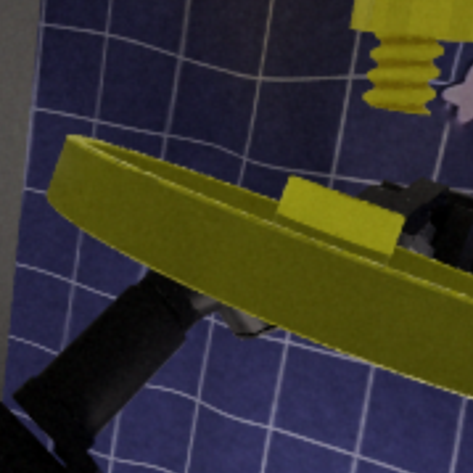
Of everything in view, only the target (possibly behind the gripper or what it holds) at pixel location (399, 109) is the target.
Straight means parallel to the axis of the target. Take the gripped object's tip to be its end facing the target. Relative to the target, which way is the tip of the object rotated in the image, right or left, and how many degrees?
Right, 10 degrees
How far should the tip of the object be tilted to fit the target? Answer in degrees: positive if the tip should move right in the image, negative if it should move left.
-10°
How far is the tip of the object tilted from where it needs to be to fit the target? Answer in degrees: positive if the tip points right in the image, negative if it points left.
+10°
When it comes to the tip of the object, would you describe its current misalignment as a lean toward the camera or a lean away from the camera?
Away
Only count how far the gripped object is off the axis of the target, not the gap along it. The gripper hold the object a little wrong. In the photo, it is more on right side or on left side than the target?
Left side
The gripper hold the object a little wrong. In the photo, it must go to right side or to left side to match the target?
Right side
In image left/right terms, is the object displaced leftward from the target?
Yes
